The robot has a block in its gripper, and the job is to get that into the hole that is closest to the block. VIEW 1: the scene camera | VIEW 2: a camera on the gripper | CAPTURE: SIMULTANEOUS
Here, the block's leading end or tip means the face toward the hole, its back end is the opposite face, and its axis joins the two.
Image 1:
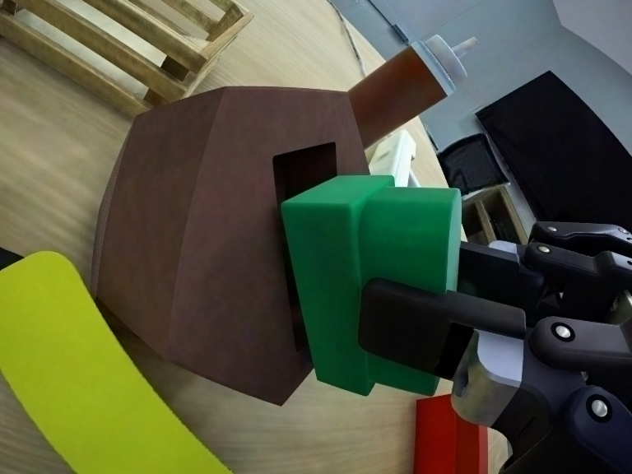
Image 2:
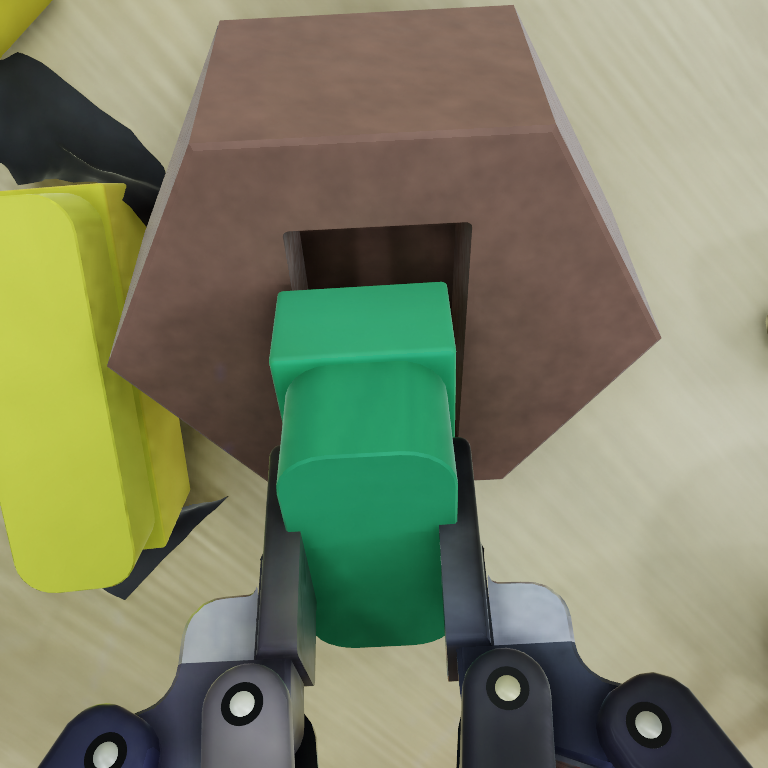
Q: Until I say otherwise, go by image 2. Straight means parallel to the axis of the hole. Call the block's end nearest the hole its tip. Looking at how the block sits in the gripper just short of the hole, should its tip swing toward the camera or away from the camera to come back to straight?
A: Its tip should swing 5.0° toward the camera.

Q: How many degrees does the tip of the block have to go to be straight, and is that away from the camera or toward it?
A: 5.0°, toward the camera

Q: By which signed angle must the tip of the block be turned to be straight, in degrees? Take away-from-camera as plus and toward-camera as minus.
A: -5.0°

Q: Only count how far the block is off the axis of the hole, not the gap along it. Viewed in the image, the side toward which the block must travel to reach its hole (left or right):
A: Right

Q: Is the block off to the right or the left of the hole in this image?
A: The left

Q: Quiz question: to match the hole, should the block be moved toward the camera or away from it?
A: Toward it

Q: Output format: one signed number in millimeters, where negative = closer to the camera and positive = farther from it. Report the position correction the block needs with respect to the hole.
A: -10

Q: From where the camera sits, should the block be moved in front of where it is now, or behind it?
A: in front
